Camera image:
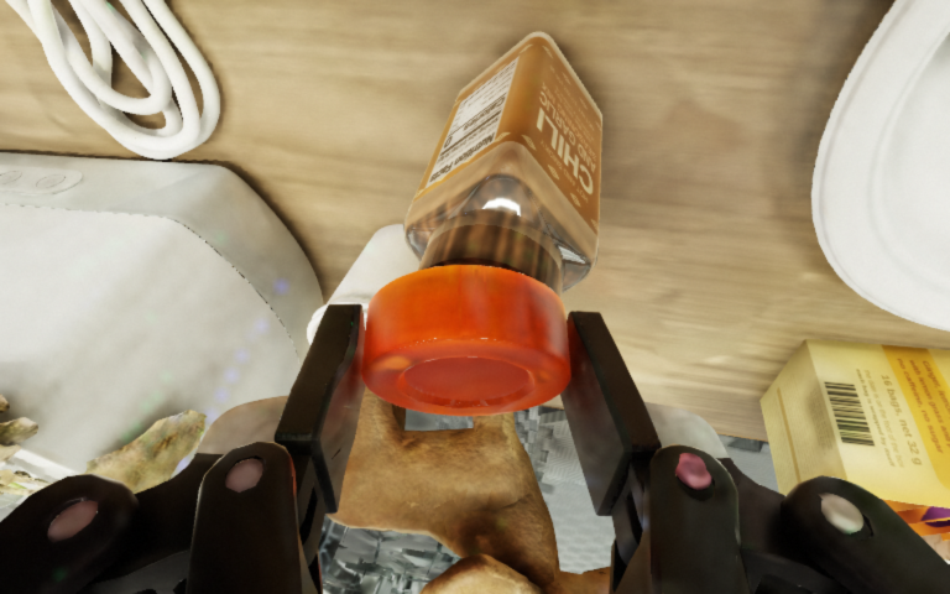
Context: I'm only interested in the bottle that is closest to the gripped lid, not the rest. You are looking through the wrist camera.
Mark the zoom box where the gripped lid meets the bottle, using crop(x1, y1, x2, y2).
crop(260, 160, 610, 510)
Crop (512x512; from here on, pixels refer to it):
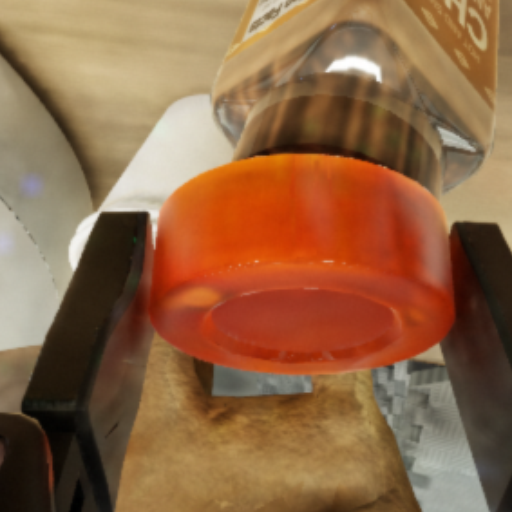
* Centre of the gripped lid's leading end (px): (303, 236)
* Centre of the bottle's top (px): (326, 222)
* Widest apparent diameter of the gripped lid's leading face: 289 px
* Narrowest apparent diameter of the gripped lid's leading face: 143 px
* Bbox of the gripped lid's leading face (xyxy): [158, 152, 447, 295]
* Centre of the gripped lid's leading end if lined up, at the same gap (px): (317, 261)
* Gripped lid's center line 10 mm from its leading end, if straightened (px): (289, 290)
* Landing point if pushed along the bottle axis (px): (313, 197)

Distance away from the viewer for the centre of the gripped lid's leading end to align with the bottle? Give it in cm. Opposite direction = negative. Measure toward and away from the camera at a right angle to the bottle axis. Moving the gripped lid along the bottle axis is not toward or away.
0.58

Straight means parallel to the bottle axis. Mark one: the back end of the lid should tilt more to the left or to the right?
left

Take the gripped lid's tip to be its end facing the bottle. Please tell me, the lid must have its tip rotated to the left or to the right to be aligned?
To the right.

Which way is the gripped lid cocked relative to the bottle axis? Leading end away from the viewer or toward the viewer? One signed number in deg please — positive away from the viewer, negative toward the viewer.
-6.6

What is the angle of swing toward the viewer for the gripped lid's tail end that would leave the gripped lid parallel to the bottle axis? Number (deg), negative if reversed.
6.6
